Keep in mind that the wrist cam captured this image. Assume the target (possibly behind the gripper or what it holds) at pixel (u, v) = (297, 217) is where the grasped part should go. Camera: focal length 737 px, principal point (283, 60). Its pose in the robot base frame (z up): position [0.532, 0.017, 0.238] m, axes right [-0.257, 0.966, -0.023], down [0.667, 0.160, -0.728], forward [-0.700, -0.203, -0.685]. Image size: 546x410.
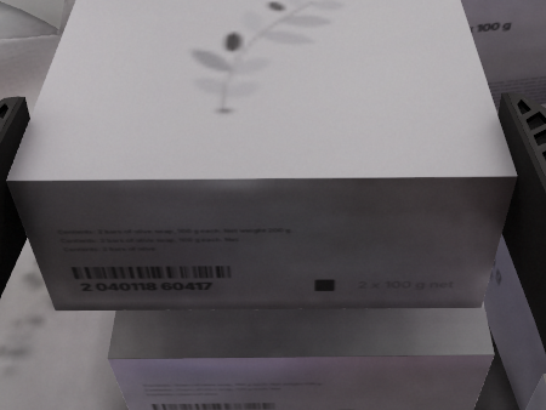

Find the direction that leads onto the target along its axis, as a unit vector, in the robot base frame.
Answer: [0.00, 0.00, -1.00]
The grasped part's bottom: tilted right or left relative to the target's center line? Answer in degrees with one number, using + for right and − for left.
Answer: -1
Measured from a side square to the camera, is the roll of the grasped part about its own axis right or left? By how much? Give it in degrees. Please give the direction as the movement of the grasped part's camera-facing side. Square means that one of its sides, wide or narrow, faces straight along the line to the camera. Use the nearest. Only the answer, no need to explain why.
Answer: 3 degrees left
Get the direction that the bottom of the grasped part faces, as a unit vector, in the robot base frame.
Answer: [0.07, 0.01, -1.00]
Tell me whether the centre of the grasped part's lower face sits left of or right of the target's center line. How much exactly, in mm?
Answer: 7.6 mm left
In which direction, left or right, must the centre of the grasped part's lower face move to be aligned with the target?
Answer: right
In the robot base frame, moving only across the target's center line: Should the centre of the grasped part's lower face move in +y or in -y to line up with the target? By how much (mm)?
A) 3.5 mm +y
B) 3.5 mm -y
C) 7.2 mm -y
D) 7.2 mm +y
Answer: D
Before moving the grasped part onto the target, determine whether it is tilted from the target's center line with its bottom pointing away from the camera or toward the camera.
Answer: toward
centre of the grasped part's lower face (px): (270, 172)
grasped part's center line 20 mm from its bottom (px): (268, 122)
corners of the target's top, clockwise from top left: (149, 114), (443, 109), (496, 356), (105, 360)
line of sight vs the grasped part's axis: 42 degrees
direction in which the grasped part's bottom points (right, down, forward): [0.01, 0.77, 0.63]
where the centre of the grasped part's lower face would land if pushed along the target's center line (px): (273, 219)
